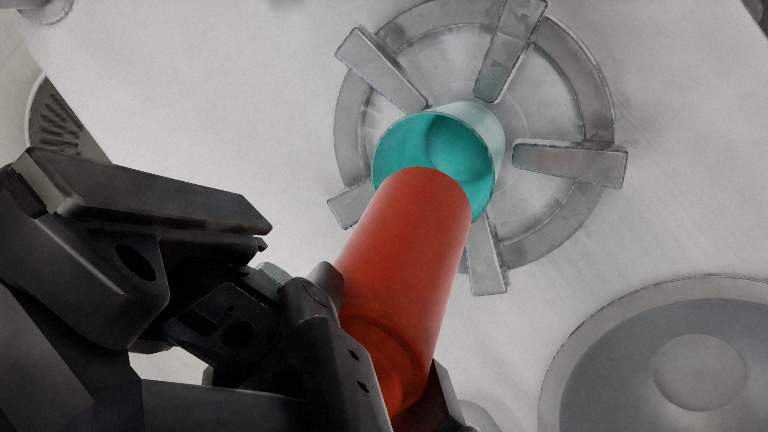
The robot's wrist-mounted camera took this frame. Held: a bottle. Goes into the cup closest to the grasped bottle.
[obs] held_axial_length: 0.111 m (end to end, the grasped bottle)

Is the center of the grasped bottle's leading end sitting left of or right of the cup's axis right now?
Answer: Right
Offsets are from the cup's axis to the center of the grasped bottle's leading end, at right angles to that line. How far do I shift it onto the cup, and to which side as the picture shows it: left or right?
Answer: 2.3 mm to the left
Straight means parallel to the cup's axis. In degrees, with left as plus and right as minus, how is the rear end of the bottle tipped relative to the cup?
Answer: -3°
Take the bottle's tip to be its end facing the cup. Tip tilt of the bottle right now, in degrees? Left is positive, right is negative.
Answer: +3°
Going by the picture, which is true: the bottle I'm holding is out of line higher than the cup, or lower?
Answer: lower
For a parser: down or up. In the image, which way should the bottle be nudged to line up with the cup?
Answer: up
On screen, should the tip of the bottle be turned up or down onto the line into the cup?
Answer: down
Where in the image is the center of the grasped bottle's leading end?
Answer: (422,212)
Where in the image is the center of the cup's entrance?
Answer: (430,175)
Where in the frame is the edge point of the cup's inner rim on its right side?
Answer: (492,179)
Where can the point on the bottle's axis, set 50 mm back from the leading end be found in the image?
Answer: (388,290)
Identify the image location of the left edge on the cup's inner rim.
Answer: (372,171)
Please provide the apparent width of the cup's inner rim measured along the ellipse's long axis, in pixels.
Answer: 122 px
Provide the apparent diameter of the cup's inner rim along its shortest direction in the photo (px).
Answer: 115 px
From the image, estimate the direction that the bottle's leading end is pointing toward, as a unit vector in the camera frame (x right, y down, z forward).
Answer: [0.24, -0.45, 0.86]
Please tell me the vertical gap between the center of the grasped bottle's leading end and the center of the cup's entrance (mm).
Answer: 22.2 mm
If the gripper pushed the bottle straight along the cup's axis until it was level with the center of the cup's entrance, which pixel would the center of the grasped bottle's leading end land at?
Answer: (436,195)
